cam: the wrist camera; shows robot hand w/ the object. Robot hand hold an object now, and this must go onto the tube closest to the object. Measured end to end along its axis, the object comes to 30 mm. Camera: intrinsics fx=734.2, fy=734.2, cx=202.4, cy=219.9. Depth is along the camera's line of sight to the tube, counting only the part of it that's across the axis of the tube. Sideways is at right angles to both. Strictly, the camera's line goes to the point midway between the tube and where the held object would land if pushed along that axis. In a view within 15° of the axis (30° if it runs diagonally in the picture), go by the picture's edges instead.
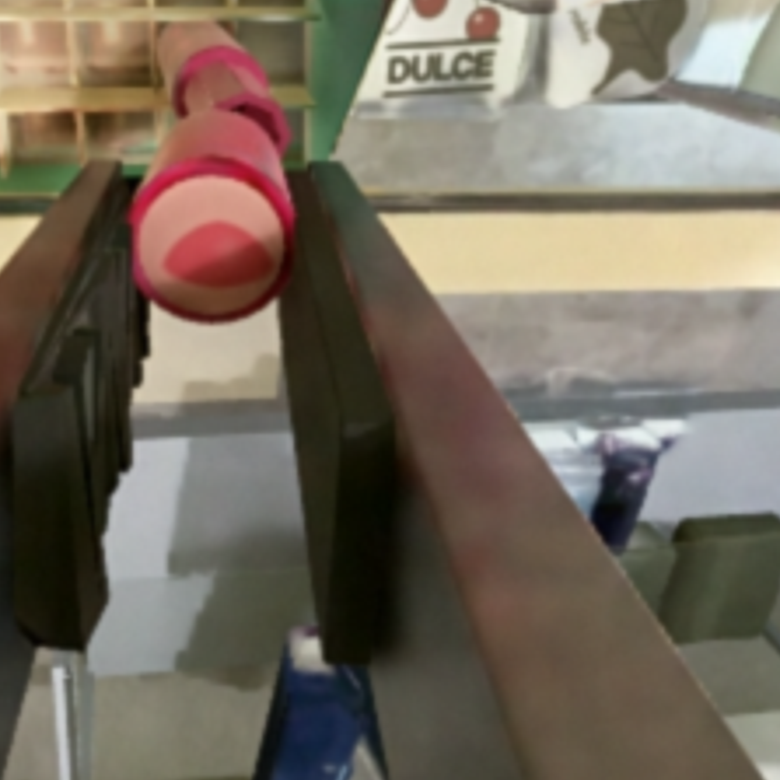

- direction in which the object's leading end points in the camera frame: [0.03, -0.29, 0.96]

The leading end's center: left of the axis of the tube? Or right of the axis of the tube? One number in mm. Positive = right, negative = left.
-5.7

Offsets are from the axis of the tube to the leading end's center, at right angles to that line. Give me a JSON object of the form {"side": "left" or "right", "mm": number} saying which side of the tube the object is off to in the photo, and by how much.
{"side": "left", "mm": 5.7}
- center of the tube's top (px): [245, 137]
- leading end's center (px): [216, 172]

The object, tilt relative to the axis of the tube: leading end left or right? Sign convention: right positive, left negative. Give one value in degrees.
5

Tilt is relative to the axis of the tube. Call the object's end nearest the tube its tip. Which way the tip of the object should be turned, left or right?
It should be turned to the left.

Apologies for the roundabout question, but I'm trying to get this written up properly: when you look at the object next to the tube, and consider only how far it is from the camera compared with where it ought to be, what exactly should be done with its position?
Move it closer to the camera

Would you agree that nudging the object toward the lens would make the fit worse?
No

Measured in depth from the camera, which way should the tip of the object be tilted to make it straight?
Toward the camera

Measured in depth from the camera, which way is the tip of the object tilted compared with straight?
Away from the camera
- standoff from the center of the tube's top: 4.3 mm
